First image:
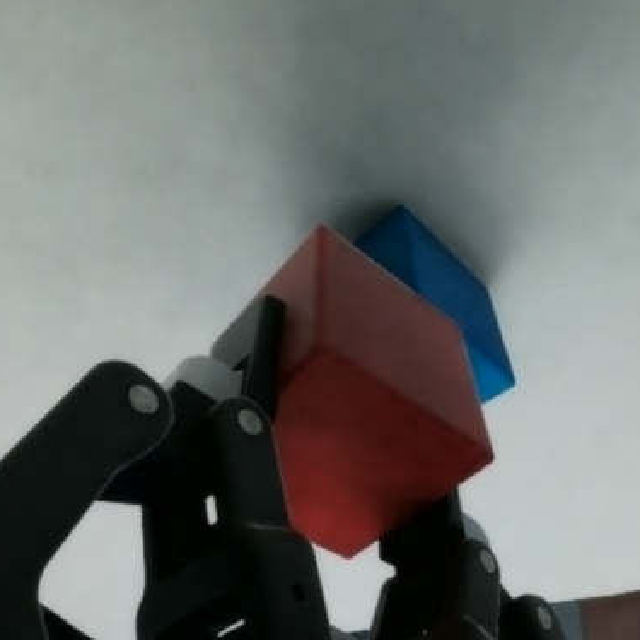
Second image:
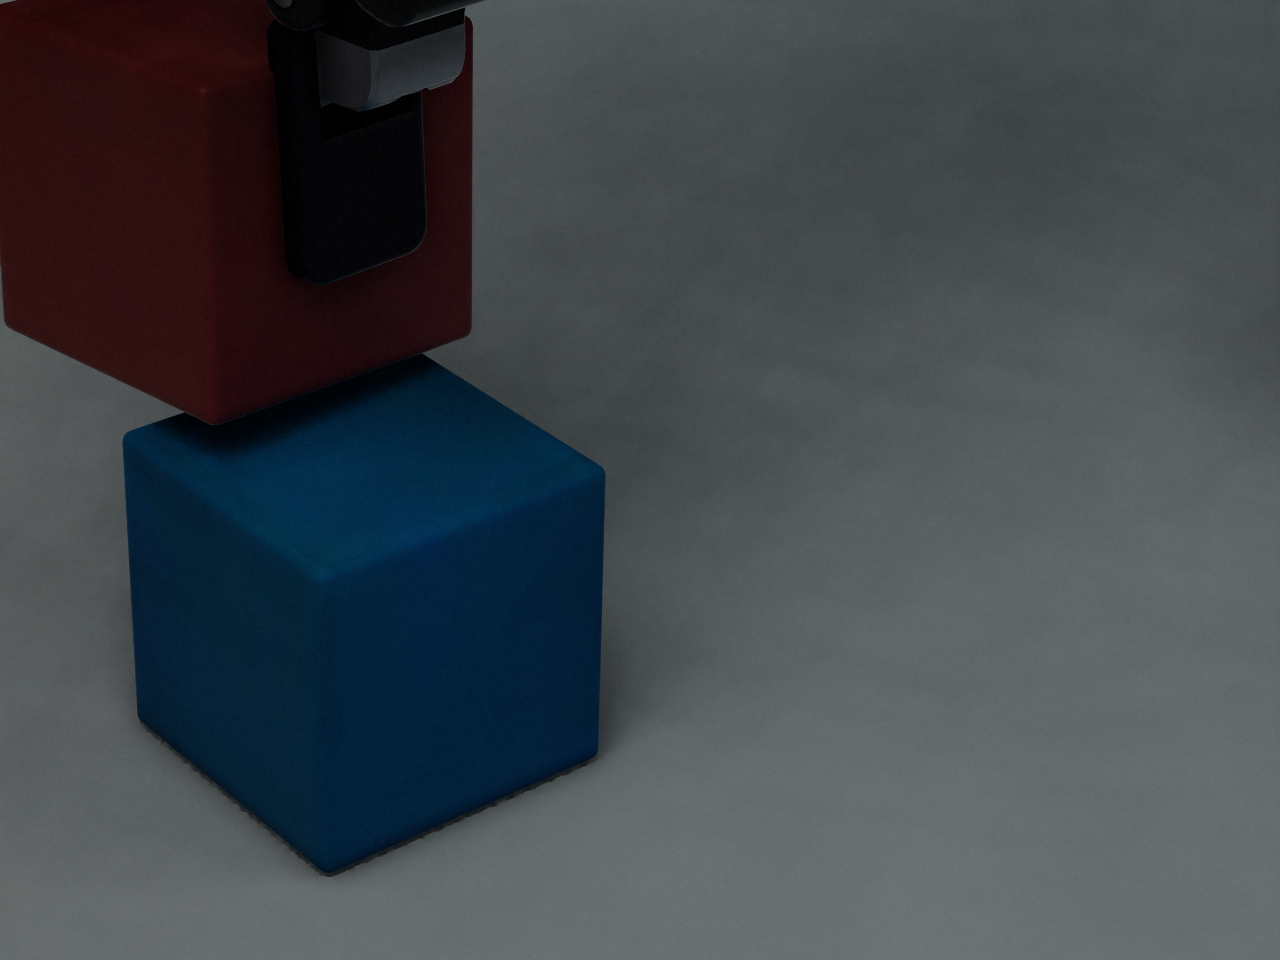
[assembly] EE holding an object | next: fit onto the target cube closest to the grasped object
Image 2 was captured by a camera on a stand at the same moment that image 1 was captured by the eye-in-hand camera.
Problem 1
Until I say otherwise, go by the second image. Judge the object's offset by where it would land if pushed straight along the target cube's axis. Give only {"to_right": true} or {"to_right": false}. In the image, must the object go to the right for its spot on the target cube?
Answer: {"to_right": true}
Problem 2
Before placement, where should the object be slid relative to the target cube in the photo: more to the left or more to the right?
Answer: It should be slid more to the right.
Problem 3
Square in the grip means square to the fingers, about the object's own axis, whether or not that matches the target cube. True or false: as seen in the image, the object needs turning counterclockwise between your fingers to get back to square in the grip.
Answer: False
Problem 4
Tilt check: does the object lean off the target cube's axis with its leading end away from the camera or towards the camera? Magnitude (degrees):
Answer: 5 degrees towards
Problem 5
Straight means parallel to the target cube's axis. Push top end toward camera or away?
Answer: toward
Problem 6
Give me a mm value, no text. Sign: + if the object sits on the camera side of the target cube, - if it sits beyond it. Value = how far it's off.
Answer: -28.5
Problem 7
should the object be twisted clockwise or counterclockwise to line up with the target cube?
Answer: clockwise
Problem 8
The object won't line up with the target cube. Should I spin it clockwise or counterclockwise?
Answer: Spin it 6° clockwise.
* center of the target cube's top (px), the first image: (406, 386)
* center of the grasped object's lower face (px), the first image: (334, 335)
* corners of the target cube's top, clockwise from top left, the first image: (292, 387), (418, 295), (519, 386), (397, 456)
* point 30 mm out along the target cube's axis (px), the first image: (417, 465)
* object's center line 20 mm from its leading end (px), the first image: (335, 383)
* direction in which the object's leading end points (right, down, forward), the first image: [-0.01, -0.66, 0.75]
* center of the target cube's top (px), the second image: (362, 447)
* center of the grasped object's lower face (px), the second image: (238, 333)
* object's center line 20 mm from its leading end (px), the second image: (234, 205)
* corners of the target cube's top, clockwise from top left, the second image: (116, 429), (401, 334), (611, 466), (318, 576)
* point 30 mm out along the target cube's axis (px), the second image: (359, 255)
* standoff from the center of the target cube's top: 3.8 mm
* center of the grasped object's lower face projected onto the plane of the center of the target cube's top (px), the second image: (239, 356)
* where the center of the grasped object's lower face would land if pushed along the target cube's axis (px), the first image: (334, 326)
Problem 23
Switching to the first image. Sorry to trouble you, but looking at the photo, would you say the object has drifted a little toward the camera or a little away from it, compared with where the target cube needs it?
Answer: toward
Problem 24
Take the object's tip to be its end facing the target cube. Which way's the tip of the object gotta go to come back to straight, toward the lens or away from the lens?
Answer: Toward
